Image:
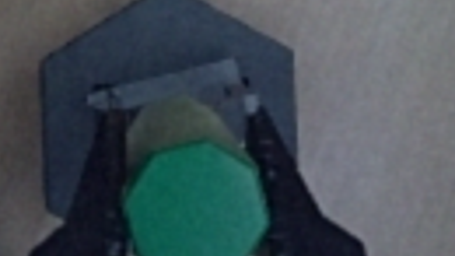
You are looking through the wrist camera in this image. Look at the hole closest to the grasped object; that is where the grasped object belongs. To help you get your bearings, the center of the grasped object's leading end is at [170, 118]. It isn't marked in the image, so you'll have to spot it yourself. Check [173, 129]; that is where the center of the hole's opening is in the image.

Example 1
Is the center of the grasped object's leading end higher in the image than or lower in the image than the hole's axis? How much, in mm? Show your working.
Leading end at [170, 118], hole at [173, 129]
Gap along the axis ≈ 4.9 mm
Pushed straight in, it lands at [167, 117]
Its miss has a component of 12.1 px up in the image
Scale that way ≈ 3.72 px/mm
Offset = 12.1 / 3.72 = 3.3 mm
Final answer: Higher, 3.3 mm
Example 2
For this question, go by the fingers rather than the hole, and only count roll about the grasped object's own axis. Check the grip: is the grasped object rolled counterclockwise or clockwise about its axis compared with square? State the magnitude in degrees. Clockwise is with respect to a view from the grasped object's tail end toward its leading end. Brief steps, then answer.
Across its leading end, its midline runs from [95, 137] to [245, 99]
Square in the fingers, that would run from [92, 120] to [247, 116]
So it's rolled about 13° counterclockwise
Final answer: Counterclockwise, 13°
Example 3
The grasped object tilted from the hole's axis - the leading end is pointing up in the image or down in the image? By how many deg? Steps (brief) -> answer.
Leading end at [170, 118]
50 mm back along its center line: [178, 145]
If it were straight, that would be at [209, 132]
The difference has a component of 12.7 px down in the image
At about 4.76 px/mm, that's 12.7 / 4.76 = 2.7 mm
Its tail end leans asin(2.7 / 50) = 3° that way, so its leading end points up in the image
Final answer: Up, 3°
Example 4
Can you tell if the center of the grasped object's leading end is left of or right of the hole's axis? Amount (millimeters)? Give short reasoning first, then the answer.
Leading end at [170, 118], hole at [173, 129]
Gap along the axis ≈ 4.9 mm
Pushed straight in, it lands at [167, 117]
Its miss has a component of 6.5 px left
Scale that way ≈ 3.65 px/mm
Offset = 6.5 / 3.65 = 1.8 mm
Final answer: Left, 1.8 mm
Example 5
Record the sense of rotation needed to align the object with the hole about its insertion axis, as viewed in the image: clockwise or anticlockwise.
clockwise
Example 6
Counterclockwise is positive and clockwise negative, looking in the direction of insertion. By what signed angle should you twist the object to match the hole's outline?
-12°
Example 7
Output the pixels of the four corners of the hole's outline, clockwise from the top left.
[92, 84], [248, 77], [253, 173], [96, 182]
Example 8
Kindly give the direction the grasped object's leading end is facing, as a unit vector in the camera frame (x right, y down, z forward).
[-0.02, -0.01, 1.00]
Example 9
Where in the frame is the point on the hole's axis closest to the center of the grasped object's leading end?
[176, 130]
